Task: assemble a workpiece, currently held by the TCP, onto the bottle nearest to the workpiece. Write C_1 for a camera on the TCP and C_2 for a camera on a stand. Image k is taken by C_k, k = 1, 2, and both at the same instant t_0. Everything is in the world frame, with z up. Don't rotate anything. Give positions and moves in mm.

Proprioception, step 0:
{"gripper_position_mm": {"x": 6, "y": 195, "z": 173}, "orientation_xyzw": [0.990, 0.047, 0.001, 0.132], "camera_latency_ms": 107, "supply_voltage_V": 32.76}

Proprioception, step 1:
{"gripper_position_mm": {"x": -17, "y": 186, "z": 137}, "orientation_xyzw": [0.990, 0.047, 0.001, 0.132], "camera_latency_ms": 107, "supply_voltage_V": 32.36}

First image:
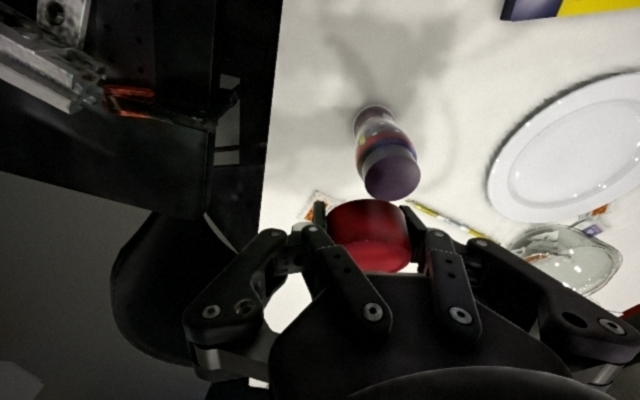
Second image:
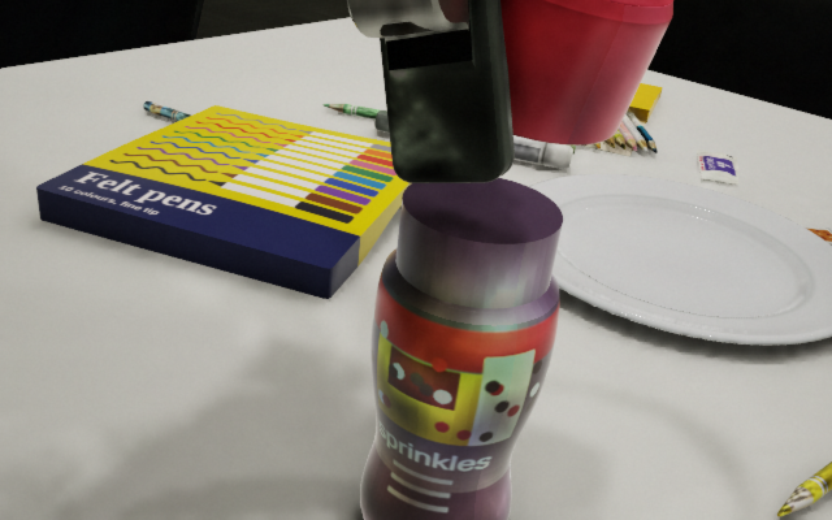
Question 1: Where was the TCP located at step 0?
{"x": 6, "y": 195, "z": 173}

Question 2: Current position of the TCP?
{"x": -17, "y": 186, "z": 137}

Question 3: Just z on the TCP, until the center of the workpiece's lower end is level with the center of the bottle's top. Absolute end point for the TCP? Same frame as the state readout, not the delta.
{"x": -17, "y": 186, "z": 97}
